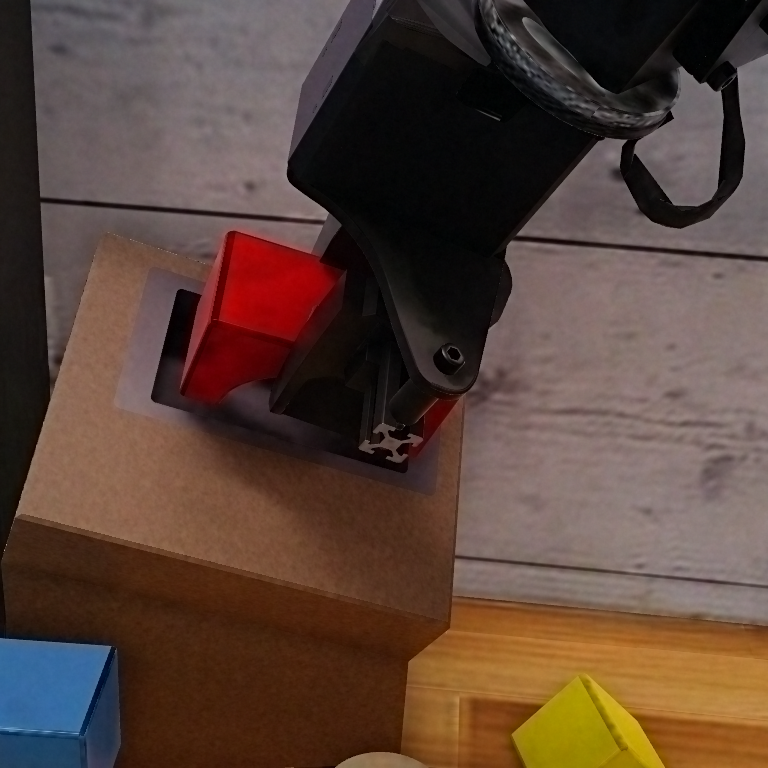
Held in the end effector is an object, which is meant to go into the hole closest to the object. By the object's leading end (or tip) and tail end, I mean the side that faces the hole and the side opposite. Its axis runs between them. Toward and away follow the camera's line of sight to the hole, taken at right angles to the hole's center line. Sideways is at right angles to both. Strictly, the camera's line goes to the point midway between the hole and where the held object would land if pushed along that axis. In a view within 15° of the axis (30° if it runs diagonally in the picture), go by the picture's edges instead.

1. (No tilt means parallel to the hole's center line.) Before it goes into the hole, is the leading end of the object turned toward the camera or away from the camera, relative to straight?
toward
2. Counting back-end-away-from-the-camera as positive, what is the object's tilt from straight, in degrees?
3 degrees
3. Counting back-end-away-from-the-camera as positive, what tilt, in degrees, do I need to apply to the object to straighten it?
-3 degrees
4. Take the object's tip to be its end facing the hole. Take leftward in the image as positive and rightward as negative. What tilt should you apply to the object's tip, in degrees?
2°
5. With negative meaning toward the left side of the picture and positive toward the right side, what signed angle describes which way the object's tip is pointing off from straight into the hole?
+2°
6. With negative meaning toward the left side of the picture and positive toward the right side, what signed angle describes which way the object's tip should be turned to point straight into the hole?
-2°
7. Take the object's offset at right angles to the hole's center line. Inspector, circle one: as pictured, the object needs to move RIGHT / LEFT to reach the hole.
Left
